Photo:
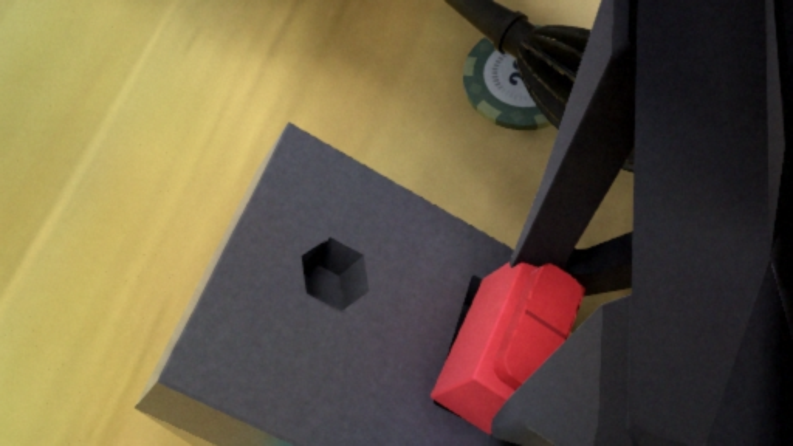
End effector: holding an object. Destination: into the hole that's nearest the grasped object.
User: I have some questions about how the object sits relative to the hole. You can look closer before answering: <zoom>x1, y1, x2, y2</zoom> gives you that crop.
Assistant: <zoom>360, 126, 680, 446</zoom>
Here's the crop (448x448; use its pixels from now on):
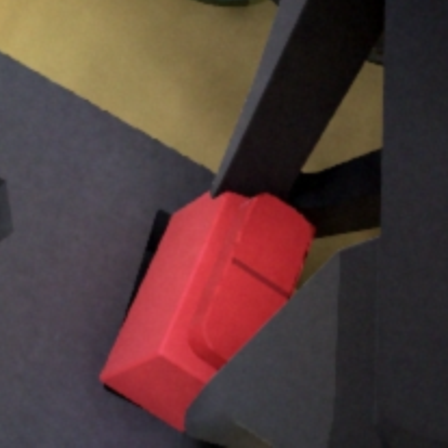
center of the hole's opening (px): [175, 316]
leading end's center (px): [178, 318]
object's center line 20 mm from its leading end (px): [245, 285]
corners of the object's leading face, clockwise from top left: [173, 212], [250, 263], [183, 433], [97, 380]
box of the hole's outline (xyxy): [102, 207, 239, 433]
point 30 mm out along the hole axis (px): [288, 263]
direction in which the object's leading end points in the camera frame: [-0.38, 0.37, 0.85]
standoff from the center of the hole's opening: 2.0 mm
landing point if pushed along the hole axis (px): [171, 321]
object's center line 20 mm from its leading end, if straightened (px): [251, 284]
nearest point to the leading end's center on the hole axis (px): [181, 313]
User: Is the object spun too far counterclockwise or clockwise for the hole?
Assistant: Clockwise
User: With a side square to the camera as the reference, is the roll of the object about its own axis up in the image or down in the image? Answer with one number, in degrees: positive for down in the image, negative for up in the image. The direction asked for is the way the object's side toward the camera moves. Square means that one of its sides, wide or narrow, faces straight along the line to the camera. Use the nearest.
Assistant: 36
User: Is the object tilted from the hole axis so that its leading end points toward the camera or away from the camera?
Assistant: away
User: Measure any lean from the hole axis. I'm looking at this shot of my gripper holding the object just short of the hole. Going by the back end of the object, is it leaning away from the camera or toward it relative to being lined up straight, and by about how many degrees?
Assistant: Toward the camera, 3°
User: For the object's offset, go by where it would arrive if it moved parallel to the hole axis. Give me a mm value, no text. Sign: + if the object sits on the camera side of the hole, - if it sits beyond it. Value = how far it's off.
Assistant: 1.0
